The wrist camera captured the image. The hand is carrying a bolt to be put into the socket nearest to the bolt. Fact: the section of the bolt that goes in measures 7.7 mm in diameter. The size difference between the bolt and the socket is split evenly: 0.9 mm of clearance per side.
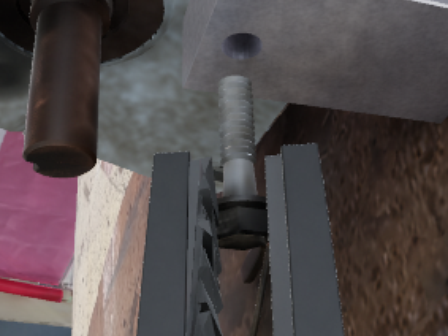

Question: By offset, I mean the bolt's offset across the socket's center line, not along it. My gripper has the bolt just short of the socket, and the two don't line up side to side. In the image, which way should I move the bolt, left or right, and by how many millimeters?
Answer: Right, 2.1 mm

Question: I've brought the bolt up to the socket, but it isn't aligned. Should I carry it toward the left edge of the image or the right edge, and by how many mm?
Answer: The right edge, 2.1 mm

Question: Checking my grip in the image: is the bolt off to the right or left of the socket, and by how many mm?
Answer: Left, 2.1 mm

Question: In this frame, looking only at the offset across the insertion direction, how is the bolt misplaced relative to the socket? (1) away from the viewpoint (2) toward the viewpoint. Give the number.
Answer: 1

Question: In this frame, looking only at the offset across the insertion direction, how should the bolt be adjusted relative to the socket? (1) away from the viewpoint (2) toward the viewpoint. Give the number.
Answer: 2

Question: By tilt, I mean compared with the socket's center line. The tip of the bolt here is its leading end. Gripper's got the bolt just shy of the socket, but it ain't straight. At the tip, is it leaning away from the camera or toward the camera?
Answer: Toward
